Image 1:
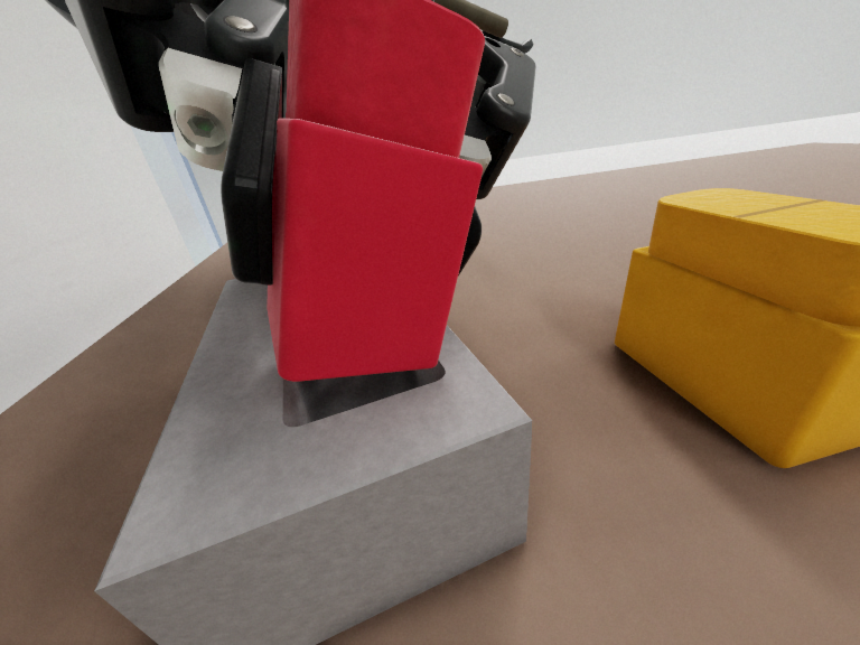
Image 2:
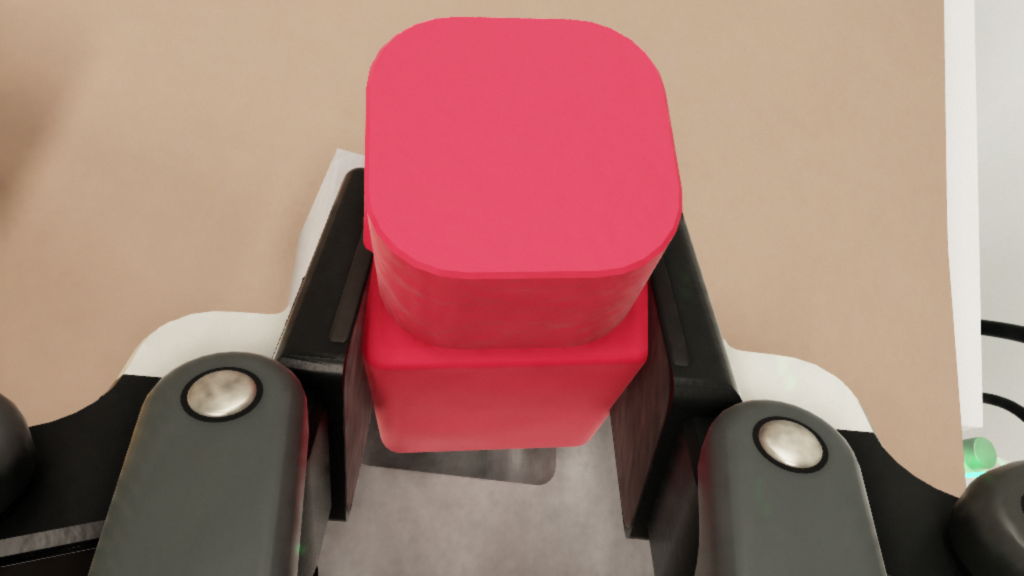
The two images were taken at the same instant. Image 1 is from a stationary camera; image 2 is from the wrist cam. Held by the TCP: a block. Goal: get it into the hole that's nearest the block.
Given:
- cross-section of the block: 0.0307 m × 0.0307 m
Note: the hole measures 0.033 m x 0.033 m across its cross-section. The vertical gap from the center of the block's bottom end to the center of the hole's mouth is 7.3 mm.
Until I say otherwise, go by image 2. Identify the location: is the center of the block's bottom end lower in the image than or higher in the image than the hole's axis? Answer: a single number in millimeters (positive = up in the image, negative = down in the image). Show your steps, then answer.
Leading end at [485, 348], hole at [464, 369]
Gap along the axis ≈ 7.3 mm
Pushed straight in, it lands at [467, 360]
Its miss has a component of 9.2 px up in the image
Scale that way ≈ 6.17 px/mm
Offset = 9.2 / 6.17 = 1.5 mm
=> +1.5
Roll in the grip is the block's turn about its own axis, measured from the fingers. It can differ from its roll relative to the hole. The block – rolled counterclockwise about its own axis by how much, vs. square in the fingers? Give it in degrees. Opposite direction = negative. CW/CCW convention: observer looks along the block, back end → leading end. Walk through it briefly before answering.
Across its leading end, its midline runs from [381, 350] to [585, 346]
Square in the fingers, that would run from [382, 338] to [586, 357]
So it's rolled about 7° counterclockwise
=> +7
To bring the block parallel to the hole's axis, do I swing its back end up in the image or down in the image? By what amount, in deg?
Down, 3°
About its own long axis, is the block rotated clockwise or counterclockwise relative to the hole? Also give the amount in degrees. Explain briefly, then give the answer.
Across its leading end, its midline runs from [381, 350] to [585, 346]
Matched to the hole, that would run from [381, 340] to [586, 355]
So it's rolled about 6° counterclockwise
=> Counterclockwise, 6°
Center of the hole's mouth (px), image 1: [356, 358]
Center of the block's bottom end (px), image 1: [348, 335]
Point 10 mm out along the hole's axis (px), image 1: [347, 320]
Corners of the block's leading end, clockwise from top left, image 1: [266, 305], [390, 305], [442, 368], [279, 385]
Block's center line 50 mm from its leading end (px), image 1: [382, 59]
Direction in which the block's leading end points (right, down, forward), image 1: [-0.20, 0.89, 0.41]
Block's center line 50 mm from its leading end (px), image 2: [517, 169]
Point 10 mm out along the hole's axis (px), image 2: [488, 352]
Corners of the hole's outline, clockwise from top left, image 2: [373, 251], [561, 291], [555, 487], [346, 463]
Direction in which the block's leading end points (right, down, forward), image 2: [-0.09, 0.40, 0.91]
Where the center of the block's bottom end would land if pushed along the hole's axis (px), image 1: [355, 362]
